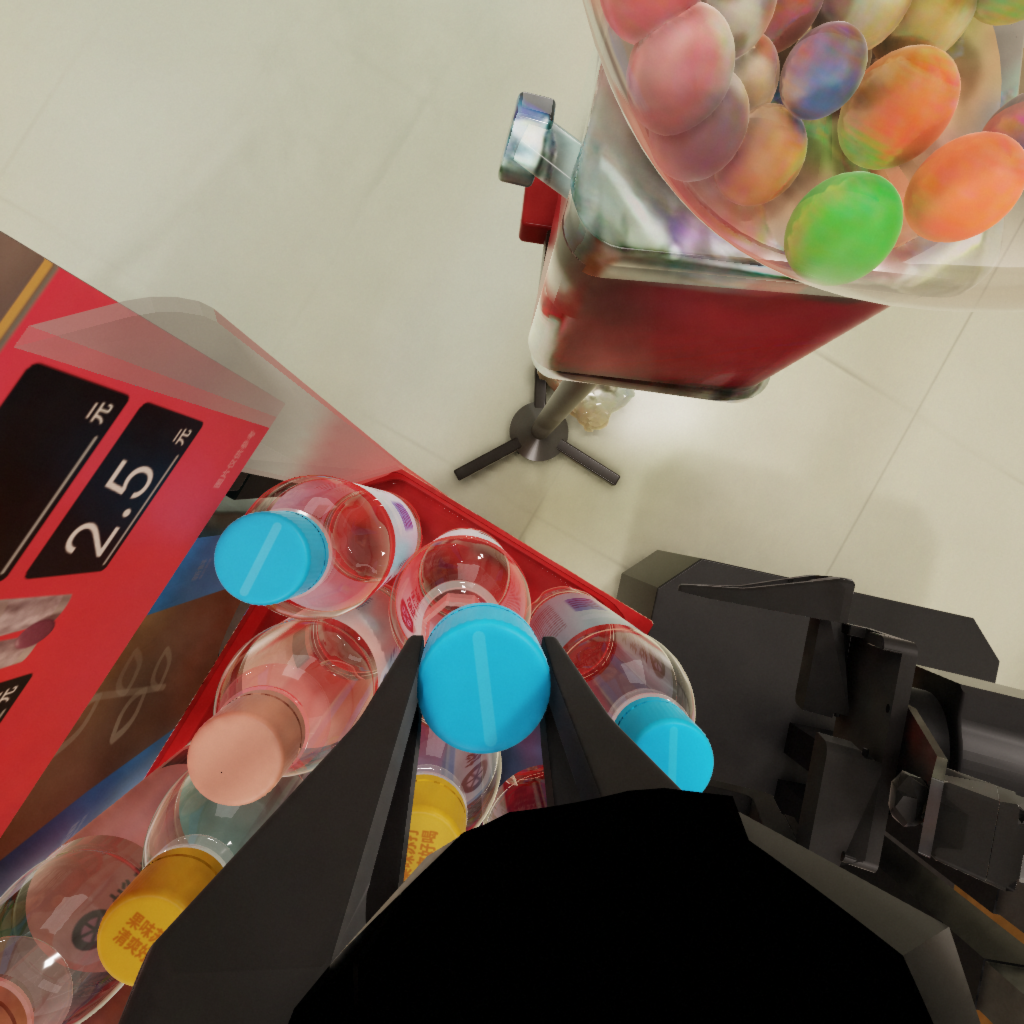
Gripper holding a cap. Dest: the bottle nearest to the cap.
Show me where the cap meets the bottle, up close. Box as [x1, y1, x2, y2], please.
[370, 560, 570, 760]
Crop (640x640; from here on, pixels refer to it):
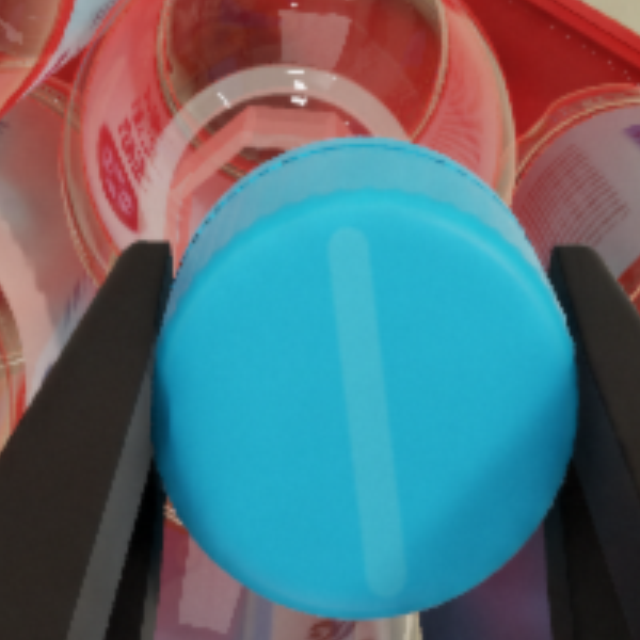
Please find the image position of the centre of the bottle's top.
[278, 248]
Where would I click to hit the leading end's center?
[359, 326]
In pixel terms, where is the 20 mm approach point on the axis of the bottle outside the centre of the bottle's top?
[271, 301]
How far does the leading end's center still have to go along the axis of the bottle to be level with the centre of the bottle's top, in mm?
Unclear from nearly end-on: roughly 28 to 46 mm. A side view would help.
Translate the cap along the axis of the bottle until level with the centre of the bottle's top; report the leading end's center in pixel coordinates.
[352, 224]
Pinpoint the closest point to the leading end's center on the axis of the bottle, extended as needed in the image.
[264, 357]
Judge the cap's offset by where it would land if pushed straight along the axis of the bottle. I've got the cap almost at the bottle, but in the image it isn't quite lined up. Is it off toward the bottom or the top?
top
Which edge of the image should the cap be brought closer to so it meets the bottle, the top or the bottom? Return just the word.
bottom
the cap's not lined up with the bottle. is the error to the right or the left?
to the right
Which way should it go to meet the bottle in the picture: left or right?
Left
